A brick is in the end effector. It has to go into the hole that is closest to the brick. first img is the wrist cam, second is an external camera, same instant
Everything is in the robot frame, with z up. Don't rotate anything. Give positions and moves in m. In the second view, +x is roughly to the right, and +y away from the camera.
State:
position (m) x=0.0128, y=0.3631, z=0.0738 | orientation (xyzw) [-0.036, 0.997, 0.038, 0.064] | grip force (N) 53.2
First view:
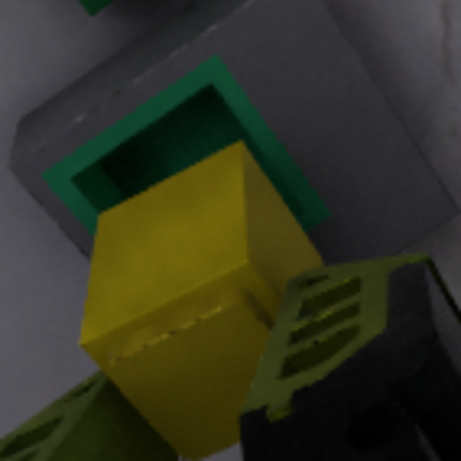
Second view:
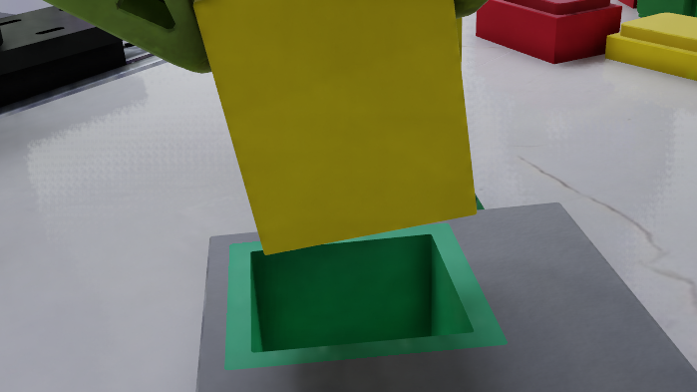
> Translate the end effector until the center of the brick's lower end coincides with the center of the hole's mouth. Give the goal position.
x=0.0101, y=0.3648, z=0.0535
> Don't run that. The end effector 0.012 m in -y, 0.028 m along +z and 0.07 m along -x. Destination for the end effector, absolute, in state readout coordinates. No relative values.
x=-0.0572, y=0.3511, z=0.1018
